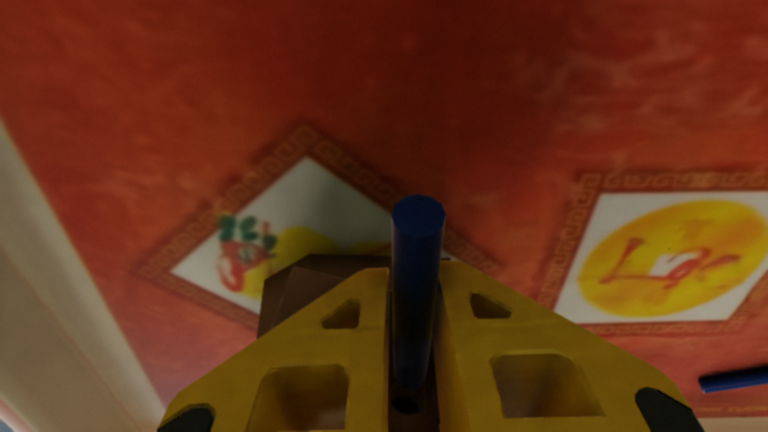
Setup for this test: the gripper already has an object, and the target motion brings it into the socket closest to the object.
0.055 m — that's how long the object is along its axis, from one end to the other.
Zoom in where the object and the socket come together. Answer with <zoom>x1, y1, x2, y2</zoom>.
<zoom>340, 272, 500, 432</zoom>
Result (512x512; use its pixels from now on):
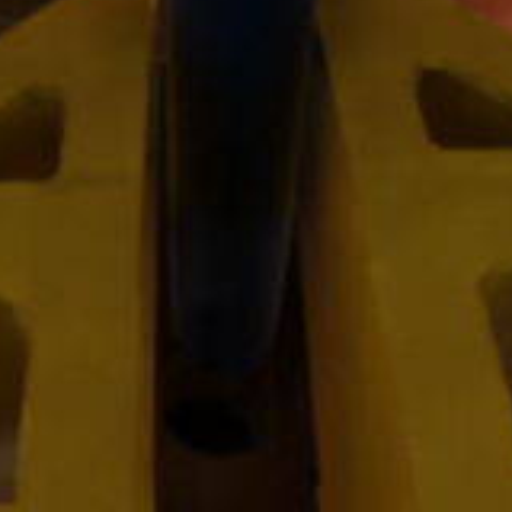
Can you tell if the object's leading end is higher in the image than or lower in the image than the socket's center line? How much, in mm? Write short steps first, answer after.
Leading end at (224, 326), socket at (219, 392)
Gap along the axis ≈ 2.2 mm
Pushed straight in, it lands at (222, 335)
Its miss has a component of 56.3 px up in the image
Scale that way ≈ 15.75 px/mm
Offset = 56.3 / 15.75 = 3.6 mm
Final answer: 3.6 mm higher
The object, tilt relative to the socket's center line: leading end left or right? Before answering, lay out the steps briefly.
Leading end at (224, 326)
30 mm back along its center line: (236, 105)
If it were straight, that would be at (267, 170)
The difference has a component of 28.6 px left
At about 19.86 px/mm, that's 28.6 / 19.86 = 1.4 mm
Its tail end leans asin(1.4 / 30) = 3° that way, so its leading end points right
Final answer: Right
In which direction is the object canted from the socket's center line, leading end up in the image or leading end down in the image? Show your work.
Leading end at (224, 326)
30 mm back along its center line: (236, 105)
If it were straight, that would be at (267, 170)
The difference has a component of 66.4 px up in the image
At about 18.97 px/mm, that's 66.4 / 18.97 = 3.5 mm
Its tail end leans asin(3.5 / 30) = 7° that way, so its leading end points down in the image
Final answer: Down
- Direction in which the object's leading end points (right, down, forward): [0.02, 0.59, 0.80]
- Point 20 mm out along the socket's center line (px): (244, 308)
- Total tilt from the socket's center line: 7 degrees
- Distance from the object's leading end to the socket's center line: 3.6 mm
